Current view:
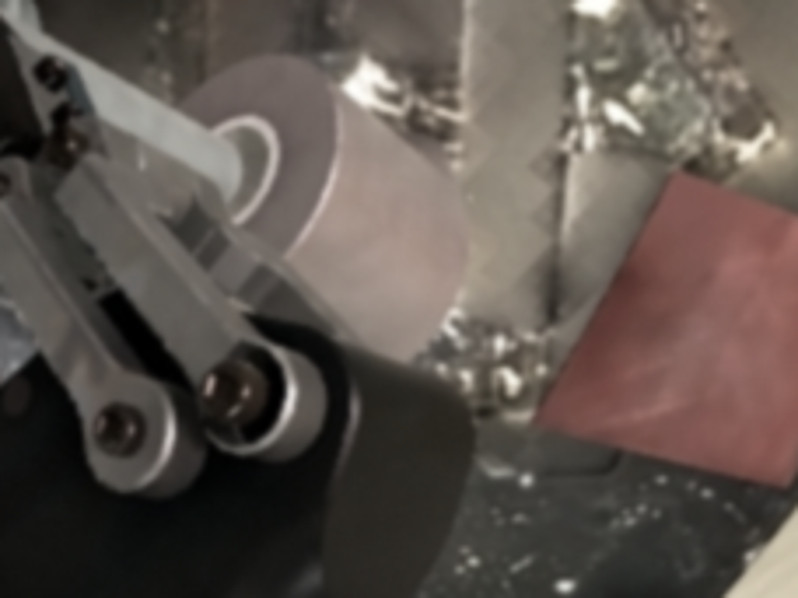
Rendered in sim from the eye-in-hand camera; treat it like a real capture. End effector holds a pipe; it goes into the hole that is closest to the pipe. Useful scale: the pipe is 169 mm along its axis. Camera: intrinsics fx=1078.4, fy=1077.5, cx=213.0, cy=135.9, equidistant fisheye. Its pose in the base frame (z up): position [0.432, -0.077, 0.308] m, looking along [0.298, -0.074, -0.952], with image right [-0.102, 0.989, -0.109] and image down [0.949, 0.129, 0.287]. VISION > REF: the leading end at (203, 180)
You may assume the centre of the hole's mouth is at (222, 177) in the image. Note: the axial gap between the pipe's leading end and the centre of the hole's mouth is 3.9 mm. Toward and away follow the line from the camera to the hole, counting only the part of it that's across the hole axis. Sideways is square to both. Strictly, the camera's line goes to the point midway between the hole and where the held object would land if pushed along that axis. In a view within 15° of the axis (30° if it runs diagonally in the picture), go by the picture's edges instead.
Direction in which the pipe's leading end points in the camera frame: [0.61, 0.35, 0.72]
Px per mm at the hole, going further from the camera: 2.7
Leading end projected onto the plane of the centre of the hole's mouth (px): (215, 188)
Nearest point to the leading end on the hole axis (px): (211, 169)

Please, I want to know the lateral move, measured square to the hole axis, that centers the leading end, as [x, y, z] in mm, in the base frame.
[-2.5, 1.4, -1.0]

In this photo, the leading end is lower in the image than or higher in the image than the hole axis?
Lower

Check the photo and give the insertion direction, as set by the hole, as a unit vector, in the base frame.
[0.55, 0.67, -0.50]

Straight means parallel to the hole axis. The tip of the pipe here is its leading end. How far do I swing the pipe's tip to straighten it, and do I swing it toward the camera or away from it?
9°, toward the camera

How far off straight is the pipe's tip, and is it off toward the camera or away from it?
9°, away from the camera

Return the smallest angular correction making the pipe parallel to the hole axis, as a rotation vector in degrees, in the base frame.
[8, -7, 0]
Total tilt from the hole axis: 10 degrees
